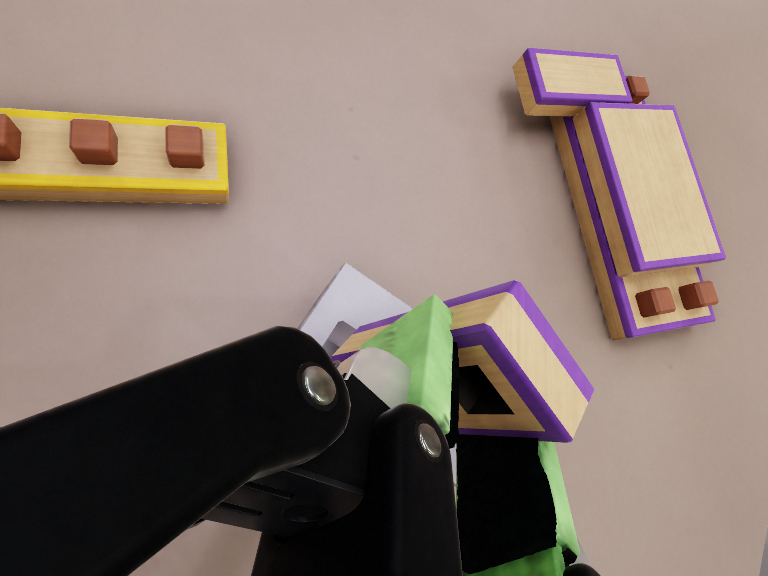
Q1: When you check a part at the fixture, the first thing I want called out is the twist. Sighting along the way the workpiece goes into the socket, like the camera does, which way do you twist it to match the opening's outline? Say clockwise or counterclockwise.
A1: counterclockwise

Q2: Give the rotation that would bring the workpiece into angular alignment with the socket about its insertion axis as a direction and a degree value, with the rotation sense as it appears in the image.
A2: anticlockwise 13 deg

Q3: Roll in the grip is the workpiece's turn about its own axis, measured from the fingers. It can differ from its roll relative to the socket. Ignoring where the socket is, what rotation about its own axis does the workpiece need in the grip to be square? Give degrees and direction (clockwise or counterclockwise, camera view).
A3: 8° counterclockwise

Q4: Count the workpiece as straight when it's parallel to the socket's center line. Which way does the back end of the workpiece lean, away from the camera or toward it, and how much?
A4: Away from the camera, 16 degrees.

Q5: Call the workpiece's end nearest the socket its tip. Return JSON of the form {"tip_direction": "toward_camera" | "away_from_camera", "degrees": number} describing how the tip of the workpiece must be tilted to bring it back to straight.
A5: {"tip_direction": "away_from_camera", "degrees": 16}

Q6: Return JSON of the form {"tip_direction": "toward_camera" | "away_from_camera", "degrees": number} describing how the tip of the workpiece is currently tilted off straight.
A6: {"tip_direction": "toward_camera", "degrees": 16}

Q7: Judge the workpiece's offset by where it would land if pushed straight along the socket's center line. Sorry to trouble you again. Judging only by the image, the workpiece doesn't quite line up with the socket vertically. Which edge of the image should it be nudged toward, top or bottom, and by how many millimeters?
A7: Top, 3.1 mm
